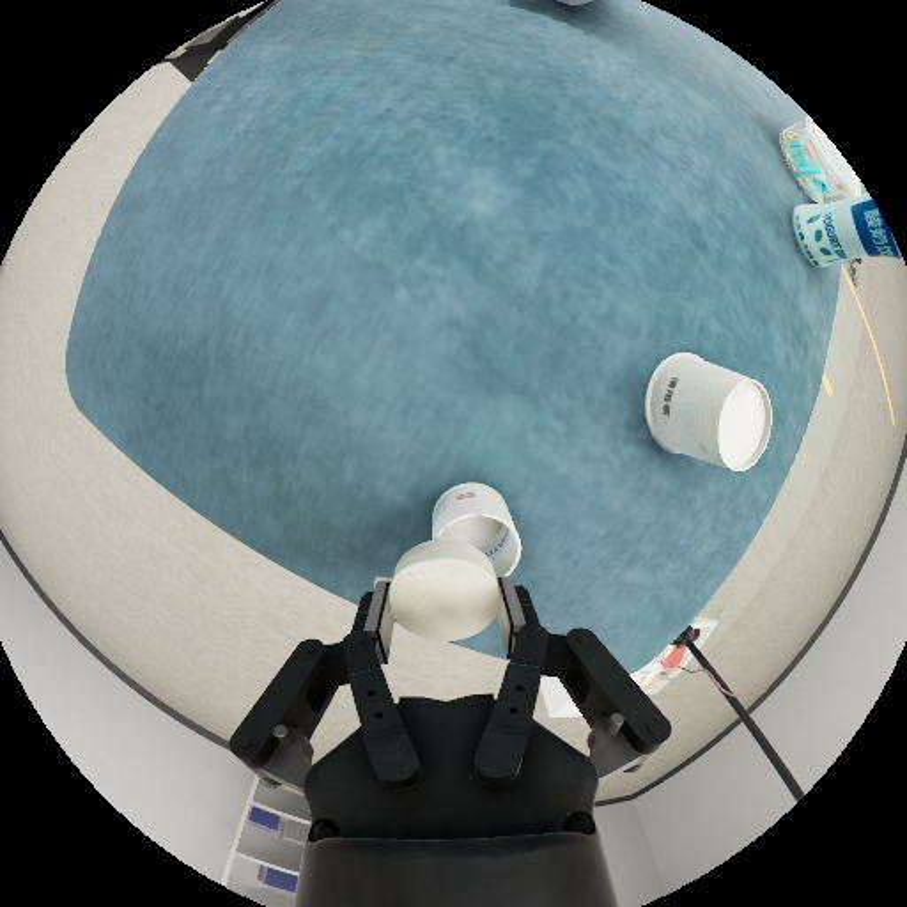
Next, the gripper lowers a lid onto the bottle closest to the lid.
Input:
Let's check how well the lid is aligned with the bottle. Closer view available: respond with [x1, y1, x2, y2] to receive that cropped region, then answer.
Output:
[330, 440, 600, 710]
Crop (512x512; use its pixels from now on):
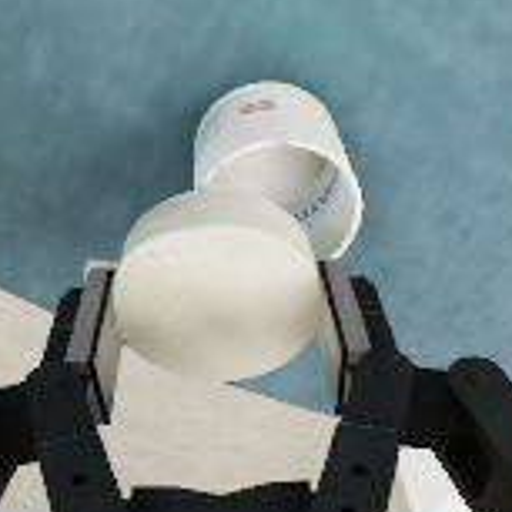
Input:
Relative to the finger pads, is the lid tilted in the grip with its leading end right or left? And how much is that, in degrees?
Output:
0°
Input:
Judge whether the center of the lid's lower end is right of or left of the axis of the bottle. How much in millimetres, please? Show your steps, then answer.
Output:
Leading end at (217, 268), bottle at (278, 215)
Gap along the axis ≈ 9.8 mm
Pushed straight on, it lands at (217, 248)
Its miss has a component of 64.0 px left
Scale that way ≈ 3.49 px/mm
Offset = 64.0 / 3.49 = 18.3 mm
Answer: left, 18.3 mm
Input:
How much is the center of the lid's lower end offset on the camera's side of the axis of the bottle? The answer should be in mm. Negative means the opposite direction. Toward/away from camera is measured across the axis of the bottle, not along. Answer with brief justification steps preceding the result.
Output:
Leading end at (217, 268), bottle at (278, 215)
Gap along the axis ≈ 9.8 mm
Pushed straight on, it lands at (217, 248)
Its miss has a component of 27.4 px farther from the camera
Scale that way ≈ 2.85 px/mm
Offset = 27.4 / 2.85 = 9.6 mm
Answer: -9.6
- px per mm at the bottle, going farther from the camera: 2.9
